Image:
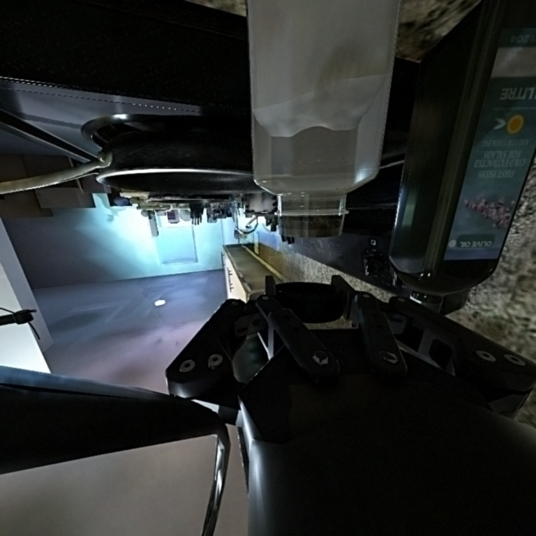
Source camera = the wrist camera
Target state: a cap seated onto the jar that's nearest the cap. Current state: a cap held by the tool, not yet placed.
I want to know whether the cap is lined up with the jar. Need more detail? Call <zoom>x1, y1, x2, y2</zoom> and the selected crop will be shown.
<zoom>250, 200, 380, 330</zoom>
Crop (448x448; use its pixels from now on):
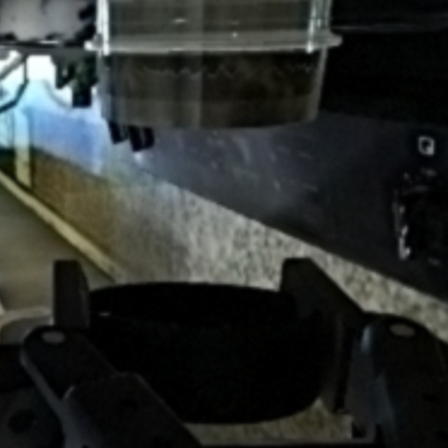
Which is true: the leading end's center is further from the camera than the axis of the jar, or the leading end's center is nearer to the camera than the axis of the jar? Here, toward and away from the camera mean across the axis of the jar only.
Nearer
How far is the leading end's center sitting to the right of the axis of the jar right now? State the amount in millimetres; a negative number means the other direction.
-0.6
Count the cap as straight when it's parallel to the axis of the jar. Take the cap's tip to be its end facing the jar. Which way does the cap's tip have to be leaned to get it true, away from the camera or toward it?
Toward
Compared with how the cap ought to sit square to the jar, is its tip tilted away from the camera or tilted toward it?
Away from the camera
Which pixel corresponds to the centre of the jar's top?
(205, 114)
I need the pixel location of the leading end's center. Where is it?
(195, 300)
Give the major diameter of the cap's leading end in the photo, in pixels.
246
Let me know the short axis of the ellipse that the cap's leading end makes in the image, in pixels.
46
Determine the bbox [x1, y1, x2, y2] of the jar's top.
[101, 103, 315, 130]
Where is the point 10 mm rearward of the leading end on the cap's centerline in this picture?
(194, 343)
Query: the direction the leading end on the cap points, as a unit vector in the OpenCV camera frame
[0.00, -1.00, -0.09]
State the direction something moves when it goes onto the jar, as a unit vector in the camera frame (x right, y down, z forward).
[-0.02, -0.96, -0.29]
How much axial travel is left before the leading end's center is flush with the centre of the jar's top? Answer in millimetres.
40.5 mm
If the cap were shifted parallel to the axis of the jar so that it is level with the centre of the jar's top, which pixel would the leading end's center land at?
(201, 123)
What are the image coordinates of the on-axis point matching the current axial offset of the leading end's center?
(198, 277)
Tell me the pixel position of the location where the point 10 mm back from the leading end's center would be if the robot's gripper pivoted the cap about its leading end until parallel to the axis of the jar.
(193, 340)
